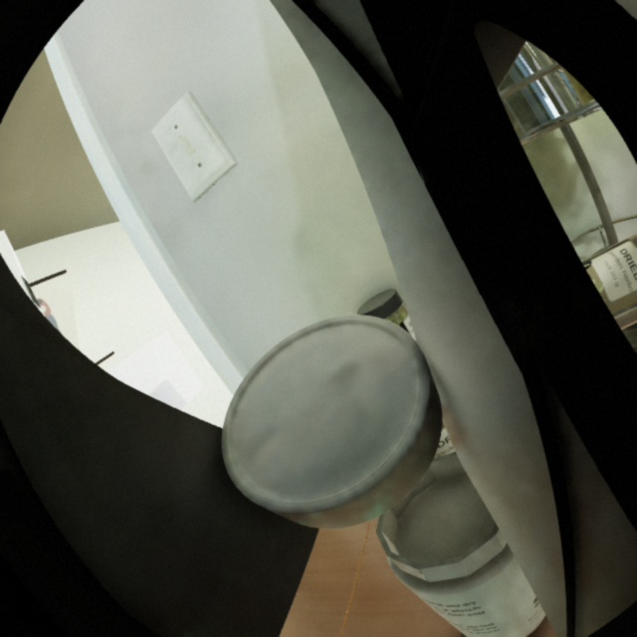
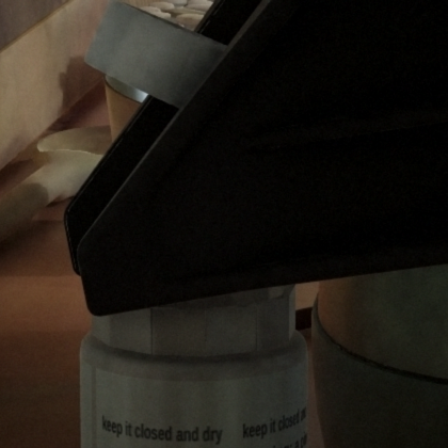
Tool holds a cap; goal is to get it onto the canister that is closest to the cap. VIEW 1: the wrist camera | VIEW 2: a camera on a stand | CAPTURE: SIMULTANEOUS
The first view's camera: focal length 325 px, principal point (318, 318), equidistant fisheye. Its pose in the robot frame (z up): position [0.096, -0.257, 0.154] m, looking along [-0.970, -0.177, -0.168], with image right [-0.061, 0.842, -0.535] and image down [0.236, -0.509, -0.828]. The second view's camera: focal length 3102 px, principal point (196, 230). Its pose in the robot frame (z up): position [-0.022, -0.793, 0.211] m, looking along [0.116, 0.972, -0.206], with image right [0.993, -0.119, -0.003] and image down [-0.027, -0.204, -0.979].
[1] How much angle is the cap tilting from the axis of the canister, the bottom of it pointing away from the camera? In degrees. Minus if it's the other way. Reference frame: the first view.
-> +25
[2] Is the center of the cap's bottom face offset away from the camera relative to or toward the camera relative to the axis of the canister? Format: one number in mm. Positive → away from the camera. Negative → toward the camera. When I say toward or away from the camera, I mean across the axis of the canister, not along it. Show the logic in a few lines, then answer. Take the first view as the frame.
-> The first view: bottom at (339, 428), canister at (441, 504)
The second view: bottom at (194, 109), canister at (193, 287)
Let g be the gap along the axis, d the offset away from the first view's camera, and s the offset to the right in the first view
s ≈ -8.8 mm
In the first view it looks 23.5 mm out along the axis: 0.66 g + 0.75 d + 0.06 s = 23.5
In the second view it looks 30.2 mm out along the axis: 0.97 g - 0.08 d + 0.21 s = 30.2
Solving: g = 33.3 mm, d = 2.8 mm
Final answer: +2.8
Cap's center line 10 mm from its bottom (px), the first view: (316, 403)
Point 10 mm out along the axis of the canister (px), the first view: (426, 481)
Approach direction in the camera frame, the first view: [0.54, 0.83, 0.17]
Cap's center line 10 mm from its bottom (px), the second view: (218, 55)
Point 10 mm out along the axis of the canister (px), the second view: (193, 231)
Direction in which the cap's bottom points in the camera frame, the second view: [-0.40, 0.91, 0.07]
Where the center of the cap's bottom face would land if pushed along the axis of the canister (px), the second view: (195, 299)
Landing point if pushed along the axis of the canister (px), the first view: (406, 517)
